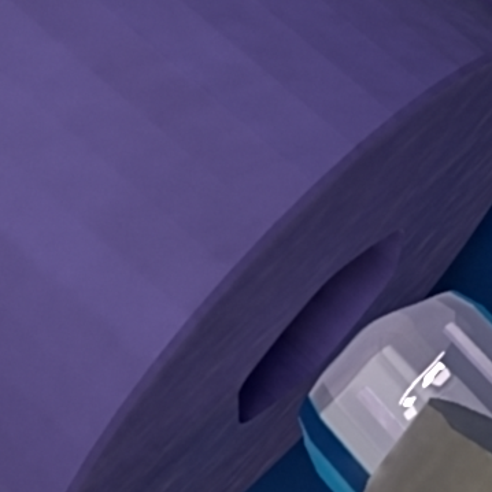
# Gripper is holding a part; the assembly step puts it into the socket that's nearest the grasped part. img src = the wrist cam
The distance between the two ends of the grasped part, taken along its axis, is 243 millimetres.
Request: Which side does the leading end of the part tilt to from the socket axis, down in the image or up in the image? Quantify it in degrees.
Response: up, 6°

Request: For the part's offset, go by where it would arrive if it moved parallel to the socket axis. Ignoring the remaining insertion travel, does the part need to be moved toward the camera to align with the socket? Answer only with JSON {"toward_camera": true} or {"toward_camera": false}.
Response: {"toward_camera": true}

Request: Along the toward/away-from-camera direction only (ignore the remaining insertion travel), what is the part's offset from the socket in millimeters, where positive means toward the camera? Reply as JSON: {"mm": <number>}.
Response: {"mm": -1.6}

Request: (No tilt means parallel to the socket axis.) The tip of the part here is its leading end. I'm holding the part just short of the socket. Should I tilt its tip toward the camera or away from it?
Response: Toward the camera.

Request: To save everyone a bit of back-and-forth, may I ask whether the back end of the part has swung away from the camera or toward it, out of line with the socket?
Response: Toward

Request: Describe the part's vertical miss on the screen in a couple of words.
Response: Too far up

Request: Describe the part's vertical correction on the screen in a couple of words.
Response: Move it down

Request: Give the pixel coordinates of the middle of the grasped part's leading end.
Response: (371, 356)

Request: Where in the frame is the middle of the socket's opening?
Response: (322, 326)

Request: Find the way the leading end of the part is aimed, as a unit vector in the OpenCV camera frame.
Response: [-0.68, -0.64, 0.35]

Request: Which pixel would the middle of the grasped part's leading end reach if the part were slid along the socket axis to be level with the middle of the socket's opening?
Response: (331, 322)

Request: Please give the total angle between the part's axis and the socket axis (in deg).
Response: 14°
